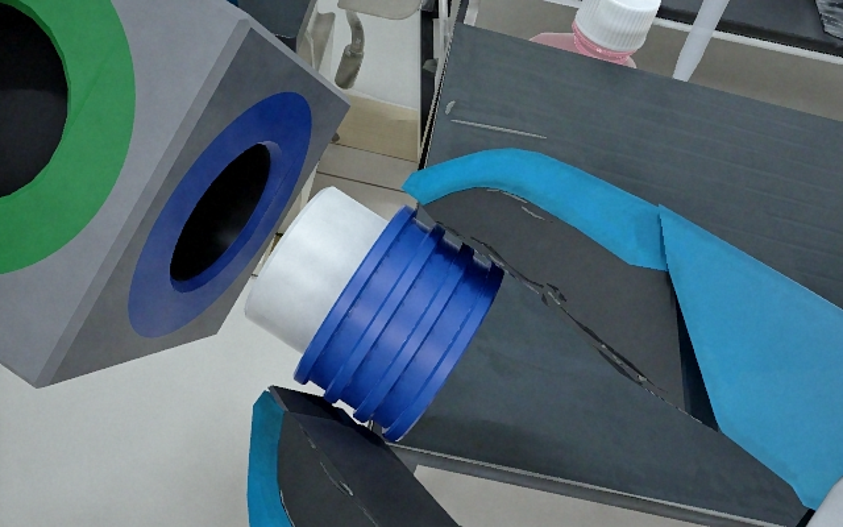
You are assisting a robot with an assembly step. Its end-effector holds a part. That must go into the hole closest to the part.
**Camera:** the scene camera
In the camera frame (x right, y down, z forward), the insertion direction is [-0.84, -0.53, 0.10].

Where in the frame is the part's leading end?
[287, 250]
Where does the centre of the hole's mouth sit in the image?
[229, 218]
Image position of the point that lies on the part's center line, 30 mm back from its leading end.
[411, 329]
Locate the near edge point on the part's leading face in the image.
[276, 243]
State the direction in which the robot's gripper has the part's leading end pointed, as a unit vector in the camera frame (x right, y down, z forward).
[-0.84, -0.54, -0.02]
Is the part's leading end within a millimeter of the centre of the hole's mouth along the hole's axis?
no
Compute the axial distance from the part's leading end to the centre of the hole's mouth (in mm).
13.9 mm
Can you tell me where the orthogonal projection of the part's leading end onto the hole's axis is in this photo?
[285, 253]
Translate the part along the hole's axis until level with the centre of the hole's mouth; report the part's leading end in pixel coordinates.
[231, 214]
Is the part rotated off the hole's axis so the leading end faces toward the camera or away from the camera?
toward
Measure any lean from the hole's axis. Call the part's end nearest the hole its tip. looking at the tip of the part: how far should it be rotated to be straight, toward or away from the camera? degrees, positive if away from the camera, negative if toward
+7°
